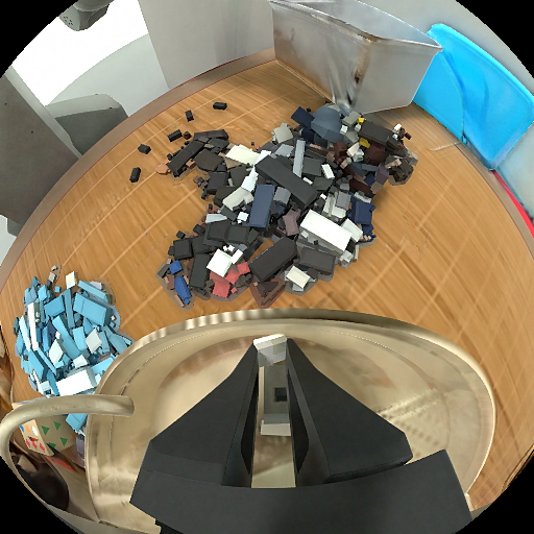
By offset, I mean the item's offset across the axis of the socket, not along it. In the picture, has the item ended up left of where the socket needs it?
Yes

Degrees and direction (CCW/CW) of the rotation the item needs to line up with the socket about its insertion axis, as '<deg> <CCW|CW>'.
20 CW

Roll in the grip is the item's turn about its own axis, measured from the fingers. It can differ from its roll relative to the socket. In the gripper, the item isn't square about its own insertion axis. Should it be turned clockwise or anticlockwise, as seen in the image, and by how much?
clockwise, 20°

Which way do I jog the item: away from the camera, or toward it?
toward

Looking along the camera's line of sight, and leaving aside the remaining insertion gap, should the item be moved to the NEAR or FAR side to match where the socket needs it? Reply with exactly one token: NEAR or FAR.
NEAR

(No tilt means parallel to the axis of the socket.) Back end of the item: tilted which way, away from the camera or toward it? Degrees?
Toward the camera, 9°

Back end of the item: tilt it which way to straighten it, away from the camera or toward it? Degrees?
Away from the camera, 9°

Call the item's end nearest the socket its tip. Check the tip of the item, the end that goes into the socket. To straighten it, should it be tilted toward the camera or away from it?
Toward the camera
